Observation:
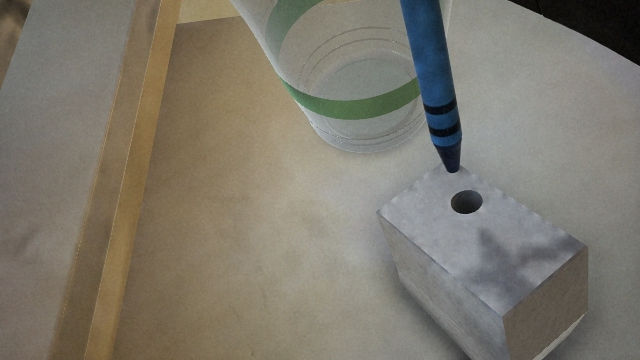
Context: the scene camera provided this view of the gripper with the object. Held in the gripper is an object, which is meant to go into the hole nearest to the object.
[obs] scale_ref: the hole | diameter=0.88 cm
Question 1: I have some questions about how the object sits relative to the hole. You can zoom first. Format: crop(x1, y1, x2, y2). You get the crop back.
crop(400, 30, 590, 220)
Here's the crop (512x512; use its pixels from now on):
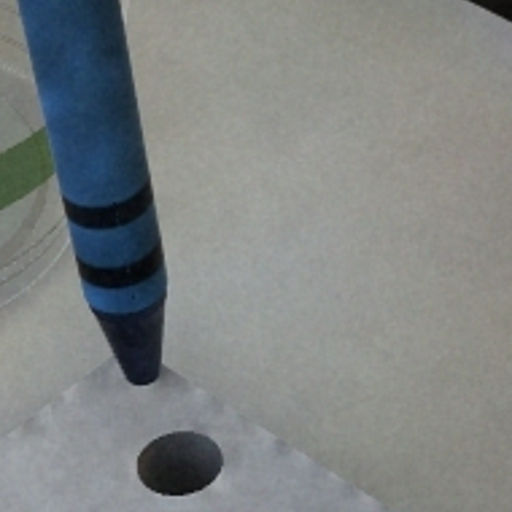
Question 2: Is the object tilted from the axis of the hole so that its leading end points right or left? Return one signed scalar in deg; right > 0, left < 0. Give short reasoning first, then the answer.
Leading end at [143, 375]
30 mm back along its center line: [95, 137]
If it were straight, that would be at [89, 136]
The difference has a component of 6.0 px right
At about 11.9 px/mm, that's 6.0 / 11.9 = 0.5 mm
Its tail end leans asin(0.5 / 30) = 1° that way, so its leading end points left
So: -1
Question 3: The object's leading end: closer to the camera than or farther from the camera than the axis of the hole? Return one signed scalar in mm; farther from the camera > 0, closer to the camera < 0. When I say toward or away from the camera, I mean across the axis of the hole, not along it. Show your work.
Leading end at [143, 375], hole at [179, 463]
Gap along the axis ≈ 11.6 mm
Pushed straight in, it lands at [160, 452]
Its miss has a component of 14.4 px farther from the camera
Scale that way ≈ 7.19 px/mm
Offset = 14.4 / 7.19 = 2.0 mm
So: +2.0
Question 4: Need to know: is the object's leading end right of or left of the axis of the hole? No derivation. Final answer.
Left
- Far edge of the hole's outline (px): [172, 432]
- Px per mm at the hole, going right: 10.0
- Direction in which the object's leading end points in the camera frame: [0.30, 0.67, 0.68]
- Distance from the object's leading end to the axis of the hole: 2.6 mm
